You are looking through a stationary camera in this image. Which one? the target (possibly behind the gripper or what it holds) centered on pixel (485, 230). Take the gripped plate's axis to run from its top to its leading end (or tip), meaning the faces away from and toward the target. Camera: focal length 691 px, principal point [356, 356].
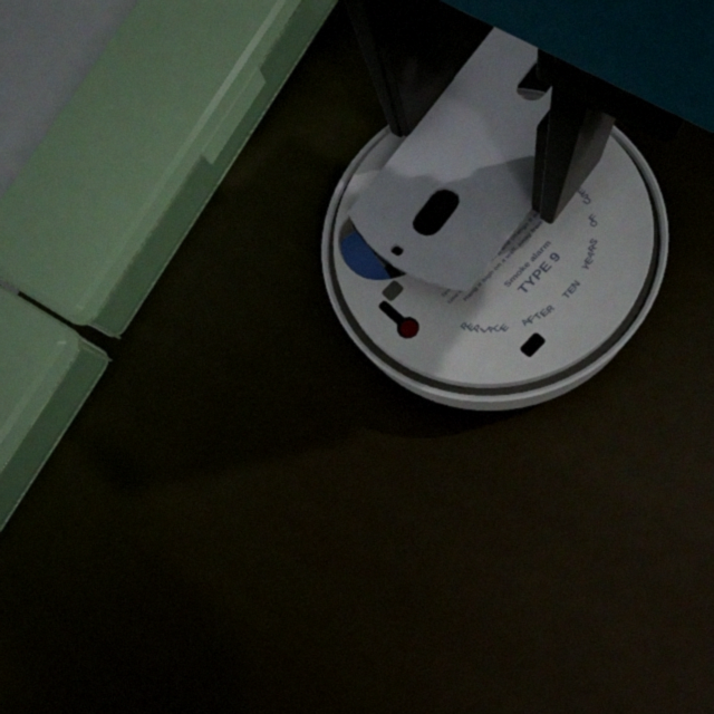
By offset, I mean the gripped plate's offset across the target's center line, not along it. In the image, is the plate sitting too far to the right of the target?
Yes
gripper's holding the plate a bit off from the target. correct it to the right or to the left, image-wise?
to the left
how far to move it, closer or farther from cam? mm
closer, 20.3 mm
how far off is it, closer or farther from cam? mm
farther, 20.3 mm
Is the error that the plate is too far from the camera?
Yes
